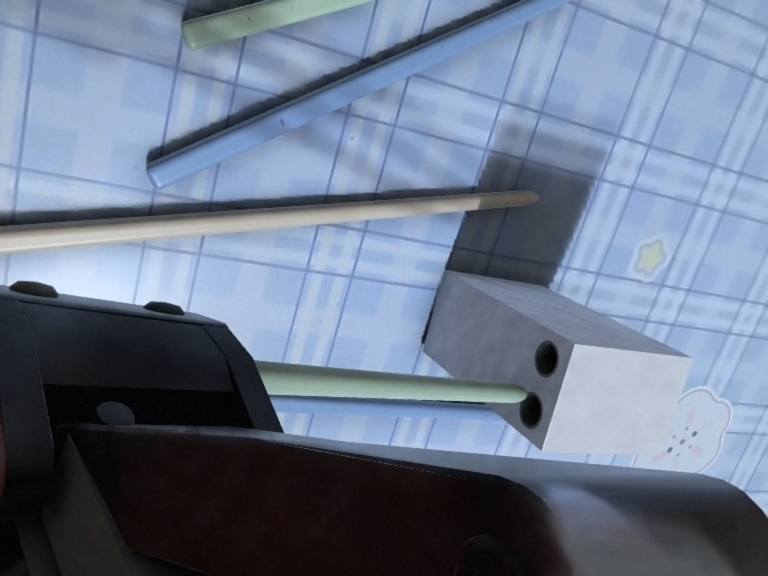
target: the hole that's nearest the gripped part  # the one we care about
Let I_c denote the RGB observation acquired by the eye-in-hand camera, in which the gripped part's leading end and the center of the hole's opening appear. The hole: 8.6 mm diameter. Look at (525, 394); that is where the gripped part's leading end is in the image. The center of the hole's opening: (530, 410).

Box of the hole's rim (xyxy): [521, 394, 540, 426]
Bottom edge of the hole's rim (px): (530, 426)
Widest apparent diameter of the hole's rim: 31 px
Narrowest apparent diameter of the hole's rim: 20 px
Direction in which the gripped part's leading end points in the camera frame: [0.72, 0.14, 0.68]
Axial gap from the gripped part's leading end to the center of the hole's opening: 2.0 mm
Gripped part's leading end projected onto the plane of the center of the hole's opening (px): (531, 394)
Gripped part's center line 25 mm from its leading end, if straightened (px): (449, 388)

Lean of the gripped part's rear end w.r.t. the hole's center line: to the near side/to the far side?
Near side

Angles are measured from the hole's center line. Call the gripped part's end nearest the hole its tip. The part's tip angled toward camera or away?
away

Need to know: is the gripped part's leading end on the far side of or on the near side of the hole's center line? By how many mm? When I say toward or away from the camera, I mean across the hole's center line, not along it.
0.1 mm to the far side
